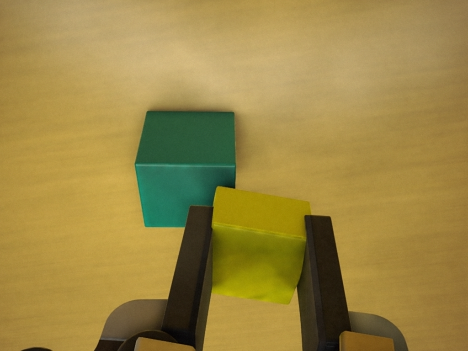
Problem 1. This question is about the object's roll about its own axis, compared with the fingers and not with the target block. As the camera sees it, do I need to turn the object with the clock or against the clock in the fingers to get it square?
against
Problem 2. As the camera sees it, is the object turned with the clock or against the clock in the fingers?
with
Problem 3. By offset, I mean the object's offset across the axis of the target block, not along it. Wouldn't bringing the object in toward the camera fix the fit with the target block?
No
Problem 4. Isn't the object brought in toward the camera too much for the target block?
Yes
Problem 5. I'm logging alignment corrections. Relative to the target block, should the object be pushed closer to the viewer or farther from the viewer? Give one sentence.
It should be pushed farther from the viewer.
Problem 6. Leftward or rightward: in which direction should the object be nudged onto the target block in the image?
Leftward
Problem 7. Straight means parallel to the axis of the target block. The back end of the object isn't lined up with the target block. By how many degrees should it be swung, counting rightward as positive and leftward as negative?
+3°
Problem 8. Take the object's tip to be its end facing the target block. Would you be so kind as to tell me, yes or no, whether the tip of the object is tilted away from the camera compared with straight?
Yes
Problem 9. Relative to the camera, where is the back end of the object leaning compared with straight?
Toward the camera
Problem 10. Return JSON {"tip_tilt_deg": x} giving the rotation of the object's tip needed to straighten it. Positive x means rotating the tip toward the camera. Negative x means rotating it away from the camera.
{"tip_tilt_deg": 6}
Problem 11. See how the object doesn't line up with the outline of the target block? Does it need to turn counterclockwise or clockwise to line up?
counterclockwise
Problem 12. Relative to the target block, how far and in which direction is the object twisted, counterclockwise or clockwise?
It's twisted 9° clockwise.
